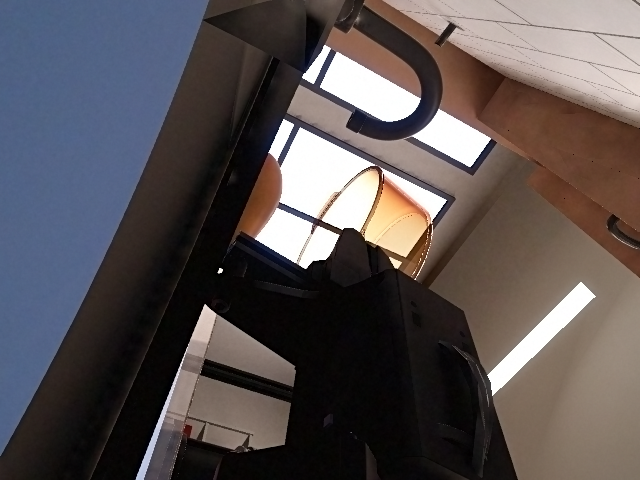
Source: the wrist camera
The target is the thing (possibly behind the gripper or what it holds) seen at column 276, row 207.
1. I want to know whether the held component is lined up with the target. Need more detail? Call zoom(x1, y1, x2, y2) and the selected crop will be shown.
zoom(210, 130, 480, 400)
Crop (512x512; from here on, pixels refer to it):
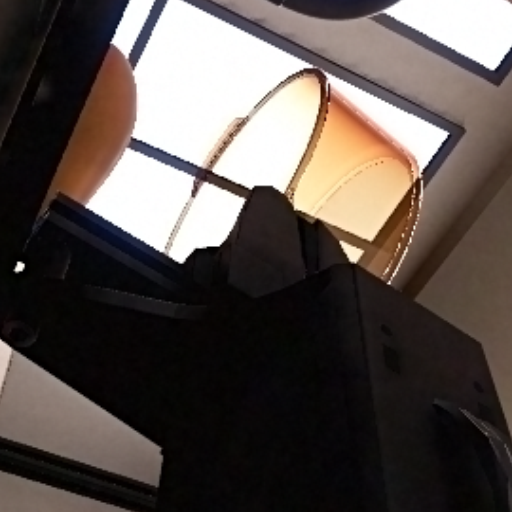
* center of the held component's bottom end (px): x=231, y=192
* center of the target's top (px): x=125, y=146
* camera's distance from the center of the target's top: 20.9 cm
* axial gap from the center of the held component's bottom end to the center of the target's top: 34.3 mm
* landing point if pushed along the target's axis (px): x=120, y=144
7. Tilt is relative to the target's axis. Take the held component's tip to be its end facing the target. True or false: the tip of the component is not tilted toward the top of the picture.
False
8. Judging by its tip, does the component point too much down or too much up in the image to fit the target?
up
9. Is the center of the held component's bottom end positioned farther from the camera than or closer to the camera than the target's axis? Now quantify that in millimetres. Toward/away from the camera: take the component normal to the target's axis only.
Hard to tell from this view: somewhere between 7.0 mm farther and 23.0 mm farther. A closer look or another angle would help.
